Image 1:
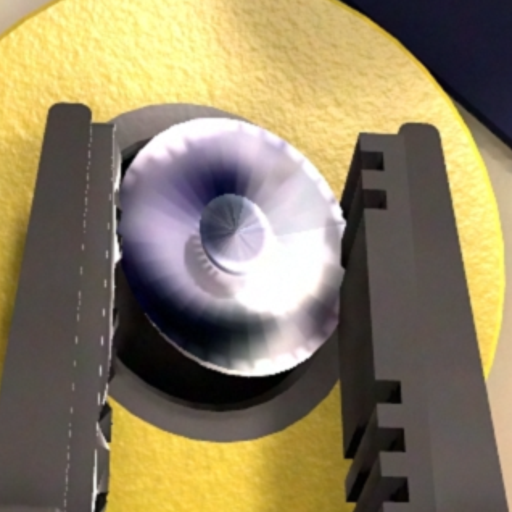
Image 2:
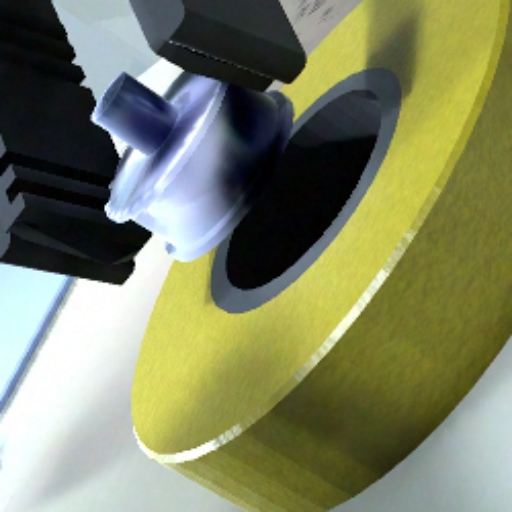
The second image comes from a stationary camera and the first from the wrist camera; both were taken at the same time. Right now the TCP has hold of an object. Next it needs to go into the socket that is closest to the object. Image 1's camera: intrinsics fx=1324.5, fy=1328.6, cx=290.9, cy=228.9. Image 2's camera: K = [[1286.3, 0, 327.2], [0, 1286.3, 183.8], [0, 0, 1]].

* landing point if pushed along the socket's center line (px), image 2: [283, 212]
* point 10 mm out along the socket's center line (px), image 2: [225, 137]
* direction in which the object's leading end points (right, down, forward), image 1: [-0.10, 0.08, 0.99]

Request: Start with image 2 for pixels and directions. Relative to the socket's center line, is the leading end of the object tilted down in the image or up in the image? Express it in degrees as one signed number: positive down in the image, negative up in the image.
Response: -1

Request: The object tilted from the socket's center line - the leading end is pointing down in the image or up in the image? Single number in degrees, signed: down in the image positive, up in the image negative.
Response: -1
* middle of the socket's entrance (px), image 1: [202, 271]
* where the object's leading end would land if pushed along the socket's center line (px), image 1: [229, 259]
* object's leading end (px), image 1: [233, 256]
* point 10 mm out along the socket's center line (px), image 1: [205, 269]
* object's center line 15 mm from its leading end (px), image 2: [112, 101]
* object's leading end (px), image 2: [230, 177]
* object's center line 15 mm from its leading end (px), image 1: [243, 247]
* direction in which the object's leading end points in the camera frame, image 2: [0.78, 0.52, 0.34]
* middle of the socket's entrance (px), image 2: [299, 187]
